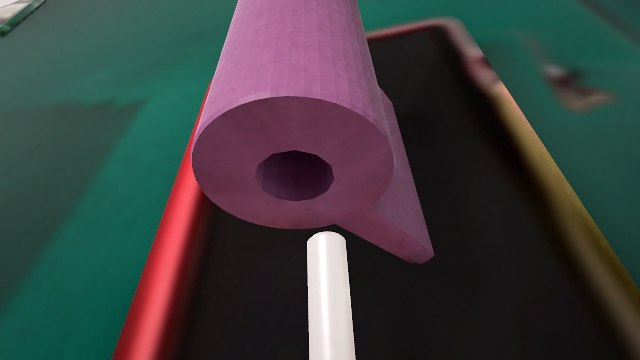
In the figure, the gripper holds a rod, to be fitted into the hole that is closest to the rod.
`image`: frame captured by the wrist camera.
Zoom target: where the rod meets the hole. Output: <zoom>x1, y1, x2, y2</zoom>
<zoom>200, 110, 430, 340</zoom>
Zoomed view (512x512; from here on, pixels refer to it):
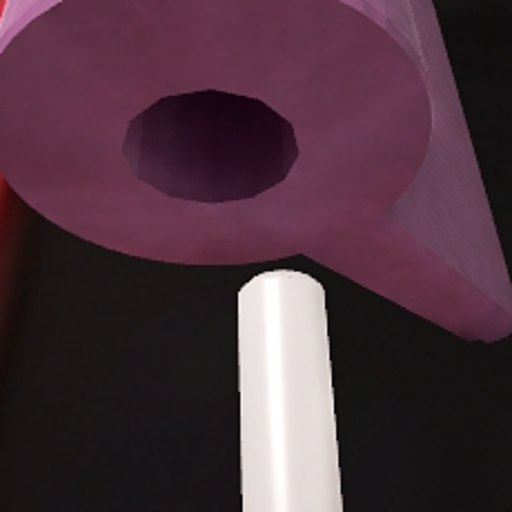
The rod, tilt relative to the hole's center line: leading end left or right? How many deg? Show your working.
Leading end at (280, 281)
10 mm back along its center line: (291, 479)
If it were straight, that would be at (289, 472)
The difference has a component of 3.1 px right
At about 21.26 px/mm, that's 3.1 / 21.26 = 0.1 mm
Its rear end leans asin(0.1 / 10) = 1° that way, so its leading end points left
So: 1° left
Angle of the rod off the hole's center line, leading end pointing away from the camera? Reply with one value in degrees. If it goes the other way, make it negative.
-9
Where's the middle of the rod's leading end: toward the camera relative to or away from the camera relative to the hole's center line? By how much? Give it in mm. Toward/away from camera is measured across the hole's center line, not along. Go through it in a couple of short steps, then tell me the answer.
Leading end at (280, 281), hole at (211, 151)
Gap along the axis ≈ 3.2 mm
Pushed straight in, it lands at (278, 232)
Its miss has a component of 81.2 px away from the camera
Scale that way ≈ 11.05 px/mm
Offset = 81.2 / 11.05 = 7.3 mm
So: 7.3 mm away
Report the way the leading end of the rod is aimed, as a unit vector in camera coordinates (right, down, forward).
[-0.04, -0.86, 0.50]
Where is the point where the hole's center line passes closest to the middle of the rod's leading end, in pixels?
(209, 204)
